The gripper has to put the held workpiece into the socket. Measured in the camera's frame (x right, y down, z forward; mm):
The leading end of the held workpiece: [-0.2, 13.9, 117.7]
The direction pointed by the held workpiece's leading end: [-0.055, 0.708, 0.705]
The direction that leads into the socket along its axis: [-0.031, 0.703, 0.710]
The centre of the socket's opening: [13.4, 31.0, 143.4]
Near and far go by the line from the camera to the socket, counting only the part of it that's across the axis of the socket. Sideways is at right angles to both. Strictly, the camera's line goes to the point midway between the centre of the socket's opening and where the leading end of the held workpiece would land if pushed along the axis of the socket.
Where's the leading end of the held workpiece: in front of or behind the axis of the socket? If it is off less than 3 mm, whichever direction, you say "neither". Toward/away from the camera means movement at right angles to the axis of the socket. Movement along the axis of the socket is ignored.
in front
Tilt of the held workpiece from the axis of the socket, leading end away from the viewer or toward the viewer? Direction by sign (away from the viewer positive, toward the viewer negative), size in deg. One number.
-1
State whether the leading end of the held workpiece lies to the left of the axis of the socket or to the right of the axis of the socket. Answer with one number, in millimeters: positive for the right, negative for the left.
-14
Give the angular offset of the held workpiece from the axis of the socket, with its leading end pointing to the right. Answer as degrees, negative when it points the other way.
-1
